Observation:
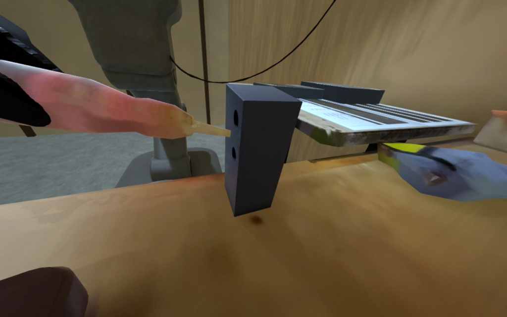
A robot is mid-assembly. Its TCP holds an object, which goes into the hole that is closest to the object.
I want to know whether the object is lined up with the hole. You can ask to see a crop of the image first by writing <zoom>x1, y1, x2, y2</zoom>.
<zoom>160, 80, 260, 180</zoom>
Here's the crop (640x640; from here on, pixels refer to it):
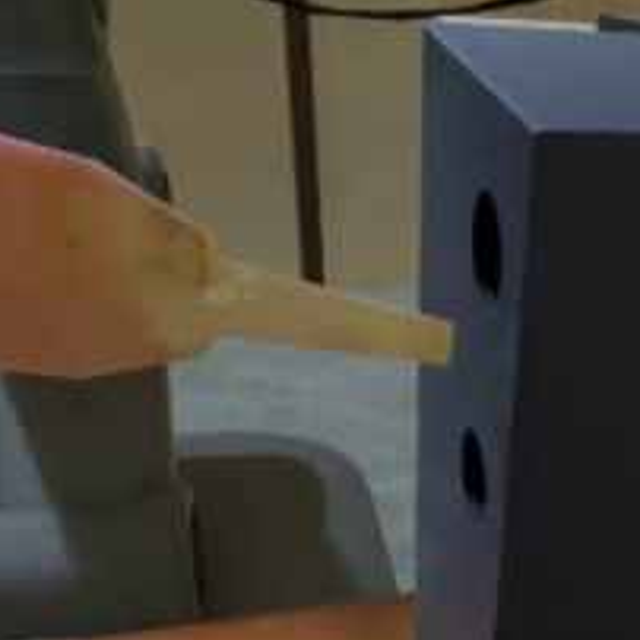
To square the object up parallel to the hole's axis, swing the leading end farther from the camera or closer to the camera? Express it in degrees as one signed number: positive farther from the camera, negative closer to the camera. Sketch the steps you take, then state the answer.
If it were straight, the object would be seen about 76° from end-on
It's seen about 86° from end-on
Its tail end leans 86 - 76 = 10° farther from the camera, so its leading end points closer to the camera
Answer: 10
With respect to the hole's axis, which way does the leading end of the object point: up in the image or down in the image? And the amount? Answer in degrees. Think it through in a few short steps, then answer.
Leading end at (450, 343)
30 mm back along its center line: (54, 277)
If it were straight, that would be at (42, 369)
The difference has a component of 91.1 px up in the image
At about 14.03 px/mm, that's 91.1 / 14.03 = 6.5 mm
Its tail end leans asin(6.5 / 30) = 13° that way, so its leading end points down in the image
Answer: Down, 13°
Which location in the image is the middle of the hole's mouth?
(486, 251)
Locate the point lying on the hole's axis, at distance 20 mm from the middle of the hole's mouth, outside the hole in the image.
(223, 258)
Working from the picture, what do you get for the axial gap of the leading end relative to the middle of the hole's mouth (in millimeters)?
3.0 mm
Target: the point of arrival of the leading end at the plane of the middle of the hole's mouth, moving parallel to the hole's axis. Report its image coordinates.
(486, 341)
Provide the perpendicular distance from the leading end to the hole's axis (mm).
7.4 mm
